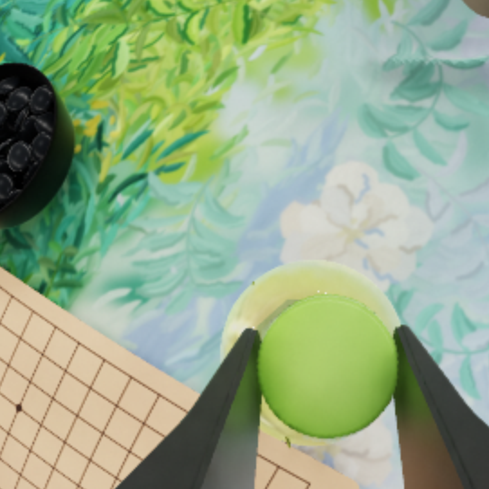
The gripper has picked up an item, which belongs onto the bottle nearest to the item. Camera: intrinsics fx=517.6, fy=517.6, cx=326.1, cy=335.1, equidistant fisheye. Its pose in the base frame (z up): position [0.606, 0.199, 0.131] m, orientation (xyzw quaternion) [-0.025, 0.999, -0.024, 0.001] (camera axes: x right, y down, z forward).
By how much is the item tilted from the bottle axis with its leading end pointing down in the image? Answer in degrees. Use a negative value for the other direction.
-4.2

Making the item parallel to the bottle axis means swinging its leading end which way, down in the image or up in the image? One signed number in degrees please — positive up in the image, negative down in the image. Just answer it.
-4.2

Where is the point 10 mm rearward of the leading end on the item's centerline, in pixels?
[327, 366]

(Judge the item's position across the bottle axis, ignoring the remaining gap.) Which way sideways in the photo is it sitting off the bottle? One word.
right

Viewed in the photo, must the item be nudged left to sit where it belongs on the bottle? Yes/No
Yes

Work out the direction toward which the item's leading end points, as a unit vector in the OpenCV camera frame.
[-0.01, -0.02, 1.00]

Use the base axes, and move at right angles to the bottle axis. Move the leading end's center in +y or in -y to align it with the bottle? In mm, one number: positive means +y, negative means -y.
-2.8

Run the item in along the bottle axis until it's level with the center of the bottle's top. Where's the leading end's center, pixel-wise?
[327, 362]

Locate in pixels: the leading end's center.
[327, 362]

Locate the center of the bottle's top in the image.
[305, 350]

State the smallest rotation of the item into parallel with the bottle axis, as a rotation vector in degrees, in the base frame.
[4, 1, 0]

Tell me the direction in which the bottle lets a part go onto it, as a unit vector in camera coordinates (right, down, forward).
[0.00, 0.05, 1.00]

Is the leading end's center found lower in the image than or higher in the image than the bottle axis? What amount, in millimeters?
3.1 mm lower

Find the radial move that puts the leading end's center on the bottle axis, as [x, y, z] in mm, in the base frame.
[5.5, -2.8, 0.0]

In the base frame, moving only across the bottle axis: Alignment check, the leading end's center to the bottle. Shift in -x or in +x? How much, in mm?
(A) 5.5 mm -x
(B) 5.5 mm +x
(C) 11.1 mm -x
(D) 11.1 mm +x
B

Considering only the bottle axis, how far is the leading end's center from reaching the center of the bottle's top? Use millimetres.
Hard to tell from nearly end-on: about 0 to 13 mm. A look from the side would settle it.
